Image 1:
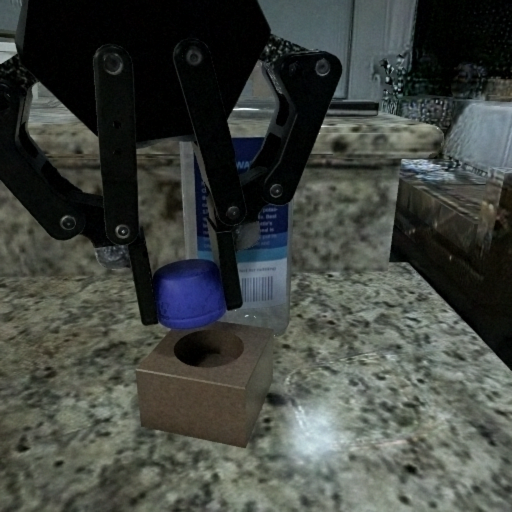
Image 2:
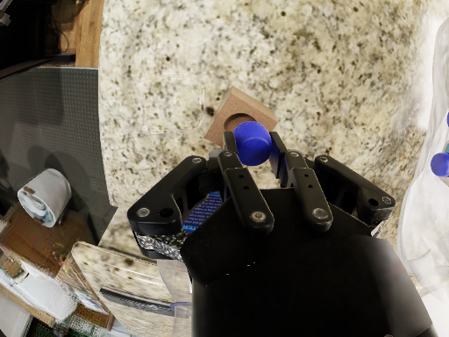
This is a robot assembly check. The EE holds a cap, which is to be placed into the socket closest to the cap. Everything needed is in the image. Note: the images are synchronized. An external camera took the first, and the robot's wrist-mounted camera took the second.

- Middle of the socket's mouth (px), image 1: [209, 347]
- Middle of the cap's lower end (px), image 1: [193, 316]
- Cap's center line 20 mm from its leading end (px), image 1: [186, 273]
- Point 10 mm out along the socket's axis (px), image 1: [208, 328]
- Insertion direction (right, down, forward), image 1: [-0.01, 0.93, 0.36]
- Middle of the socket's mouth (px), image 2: [240, 129]
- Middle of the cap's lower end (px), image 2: [249, 136]
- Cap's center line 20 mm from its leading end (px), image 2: [253, 150]
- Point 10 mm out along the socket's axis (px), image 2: [240, 134]
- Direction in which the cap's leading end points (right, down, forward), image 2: [-0.03, -0.63, 0.78]
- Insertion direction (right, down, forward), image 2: [0.06, -0.56, 0.83]
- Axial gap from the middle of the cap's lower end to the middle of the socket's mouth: 18.4 mm
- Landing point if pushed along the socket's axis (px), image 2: [248, 127]
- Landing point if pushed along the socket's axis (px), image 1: [194, 352]
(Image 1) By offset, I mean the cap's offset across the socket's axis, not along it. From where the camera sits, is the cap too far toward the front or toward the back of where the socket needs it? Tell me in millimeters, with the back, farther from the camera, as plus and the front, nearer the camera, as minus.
-3.4 mm
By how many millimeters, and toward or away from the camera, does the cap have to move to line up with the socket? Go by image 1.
3.4 mm away from the camera.
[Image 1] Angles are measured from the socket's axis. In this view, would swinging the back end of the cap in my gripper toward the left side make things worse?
Yes
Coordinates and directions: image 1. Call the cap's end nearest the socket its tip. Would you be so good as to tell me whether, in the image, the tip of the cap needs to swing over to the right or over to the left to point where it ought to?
It needs to swing 6° over to the left.
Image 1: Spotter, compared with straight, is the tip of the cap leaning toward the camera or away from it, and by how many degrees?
Toward the camera, 4°
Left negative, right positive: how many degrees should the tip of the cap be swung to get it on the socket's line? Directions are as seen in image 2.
5°
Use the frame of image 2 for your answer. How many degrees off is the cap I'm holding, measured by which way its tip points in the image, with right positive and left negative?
-5°
